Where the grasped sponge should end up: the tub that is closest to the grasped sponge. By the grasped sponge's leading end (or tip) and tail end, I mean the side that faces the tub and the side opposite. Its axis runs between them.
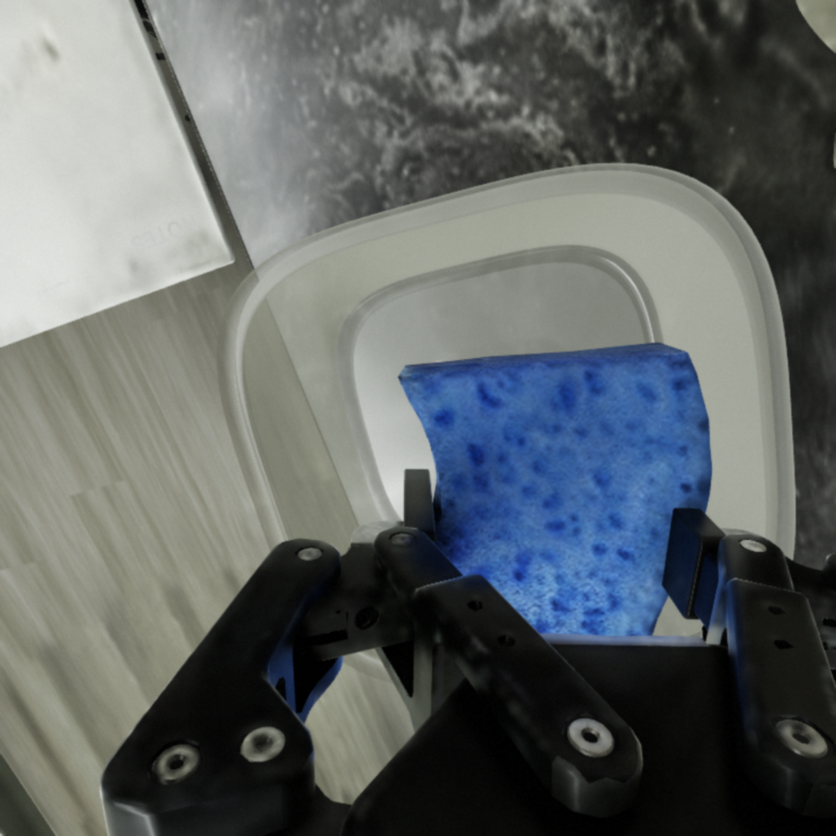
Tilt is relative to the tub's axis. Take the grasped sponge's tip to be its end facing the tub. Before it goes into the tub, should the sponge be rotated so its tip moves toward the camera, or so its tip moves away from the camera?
It should be rotated so its tip moves toward the camera.
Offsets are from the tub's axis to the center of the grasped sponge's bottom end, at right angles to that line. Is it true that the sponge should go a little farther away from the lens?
No
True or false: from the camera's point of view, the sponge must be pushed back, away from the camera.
False
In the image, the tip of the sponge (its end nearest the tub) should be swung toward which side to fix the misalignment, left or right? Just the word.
right
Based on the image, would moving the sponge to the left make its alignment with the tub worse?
No
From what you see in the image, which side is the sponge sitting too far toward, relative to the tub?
The right
